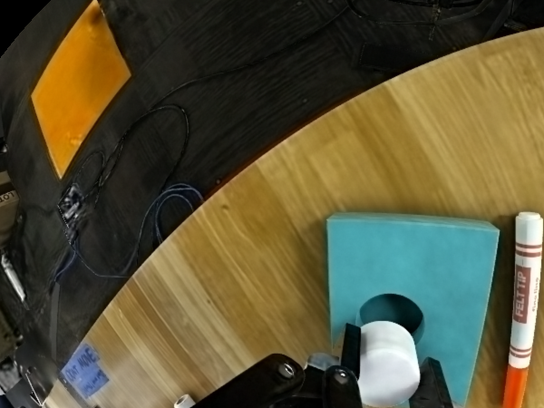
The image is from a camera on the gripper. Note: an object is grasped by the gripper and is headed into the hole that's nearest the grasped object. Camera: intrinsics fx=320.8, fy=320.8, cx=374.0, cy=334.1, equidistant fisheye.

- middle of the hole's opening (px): (390, 325)
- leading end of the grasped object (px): (381, 350)
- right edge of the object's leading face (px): (414, 352)
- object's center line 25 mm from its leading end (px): (383, 380)
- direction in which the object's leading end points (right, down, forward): [-0.01, -0.51, 0.86]
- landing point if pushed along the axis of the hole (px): (382, 339)
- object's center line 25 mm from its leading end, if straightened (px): (377, 380)
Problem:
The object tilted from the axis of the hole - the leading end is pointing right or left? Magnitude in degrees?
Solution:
left, 6 degrees
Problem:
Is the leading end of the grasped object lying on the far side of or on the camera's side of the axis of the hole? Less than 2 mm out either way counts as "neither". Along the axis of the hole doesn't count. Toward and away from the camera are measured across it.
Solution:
far side
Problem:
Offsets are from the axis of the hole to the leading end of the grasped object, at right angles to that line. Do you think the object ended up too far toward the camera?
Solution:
No
